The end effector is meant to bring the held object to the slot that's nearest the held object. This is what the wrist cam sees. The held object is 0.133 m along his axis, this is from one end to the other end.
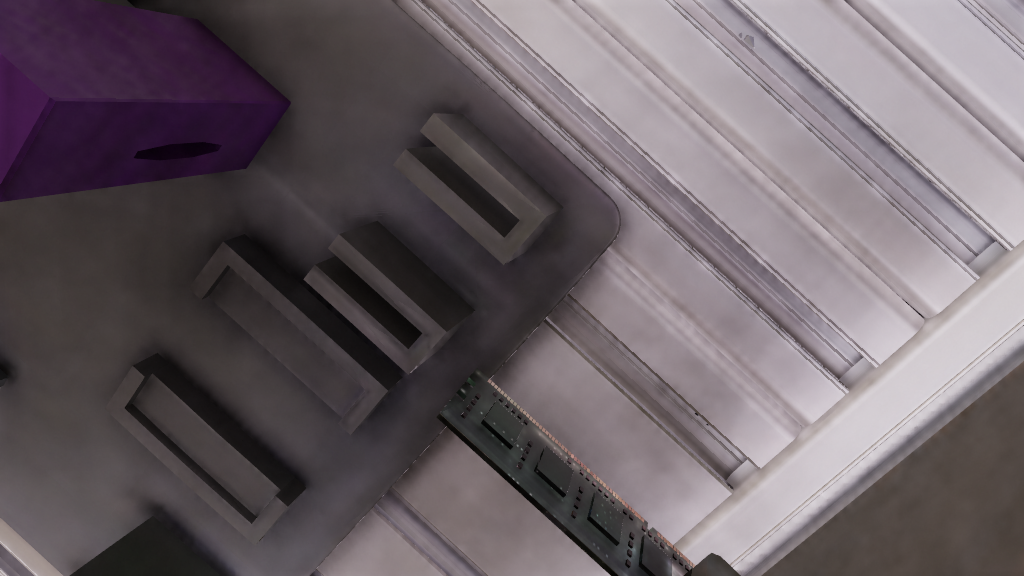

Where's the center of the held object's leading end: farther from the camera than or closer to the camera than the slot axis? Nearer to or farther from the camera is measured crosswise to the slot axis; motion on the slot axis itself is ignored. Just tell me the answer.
closer
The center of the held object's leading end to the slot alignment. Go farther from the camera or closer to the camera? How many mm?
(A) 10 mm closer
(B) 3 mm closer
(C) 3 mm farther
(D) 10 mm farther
C
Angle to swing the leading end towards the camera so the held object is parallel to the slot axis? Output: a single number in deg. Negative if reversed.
0
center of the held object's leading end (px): (458, 390)
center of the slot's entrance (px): (181, 151)
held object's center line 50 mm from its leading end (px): (631, 544)
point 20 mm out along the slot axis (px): (248, 210)
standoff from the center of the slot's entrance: 81 mm
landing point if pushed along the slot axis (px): (180, 143)
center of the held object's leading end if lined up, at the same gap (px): (454, 394)
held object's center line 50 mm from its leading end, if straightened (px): (631, 544)
